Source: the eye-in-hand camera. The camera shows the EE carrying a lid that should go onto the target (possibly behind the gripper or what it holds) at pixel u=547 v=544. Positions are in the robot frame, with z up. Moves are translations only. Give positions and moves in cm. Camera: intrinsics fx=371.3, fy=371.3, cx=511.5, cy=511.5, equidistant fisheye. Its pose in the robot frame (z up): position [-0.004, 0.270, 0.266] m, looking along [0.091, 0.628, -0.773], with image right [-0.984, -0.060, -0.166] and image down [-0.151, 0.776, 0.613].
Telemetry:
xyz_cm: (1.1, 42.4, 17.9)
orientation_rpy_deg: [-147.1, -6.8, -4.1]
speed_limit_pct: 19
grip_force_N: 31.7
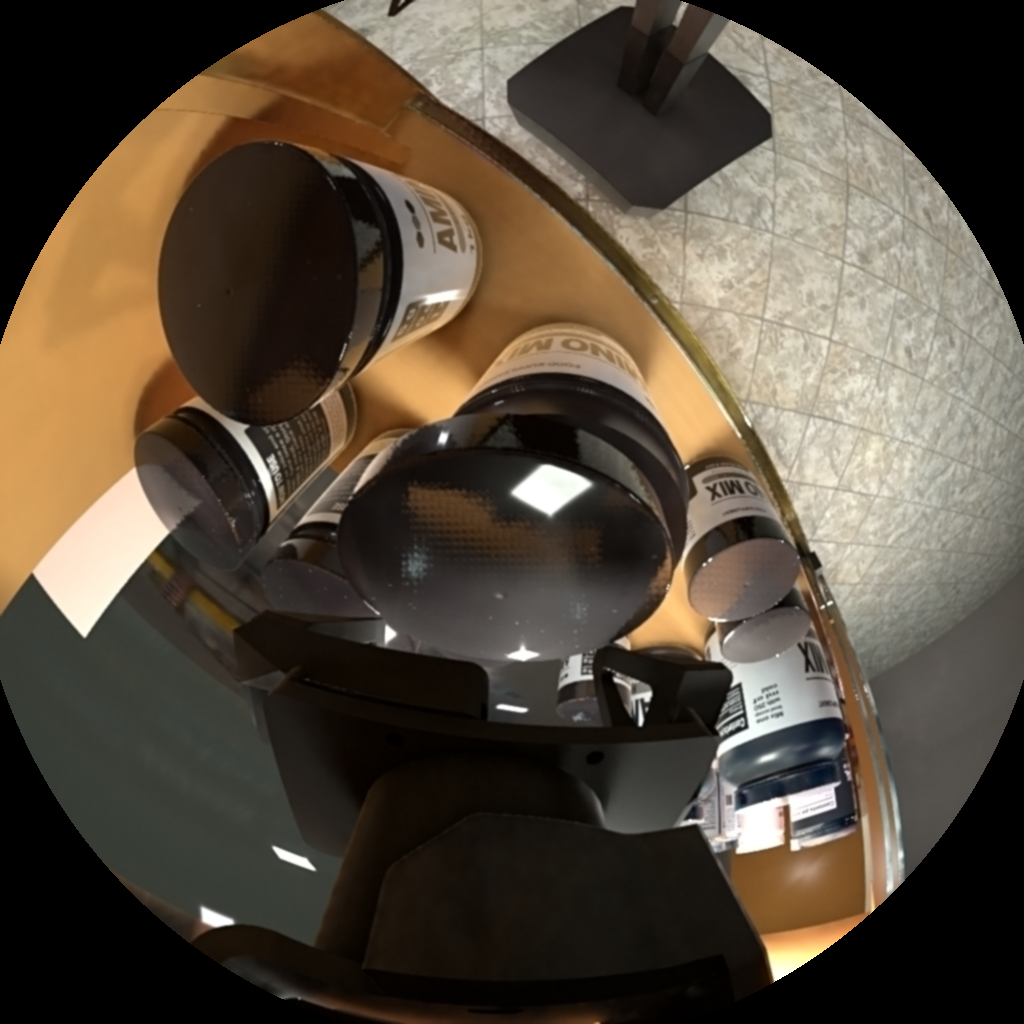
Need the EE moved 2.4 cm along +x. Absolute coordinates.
(3.5, 42.4, 17.9)
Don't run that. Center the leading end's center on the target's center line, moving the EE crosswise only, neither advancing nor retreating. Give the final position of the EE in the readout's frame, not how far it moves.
(-0.5, 42.5, 17.9)
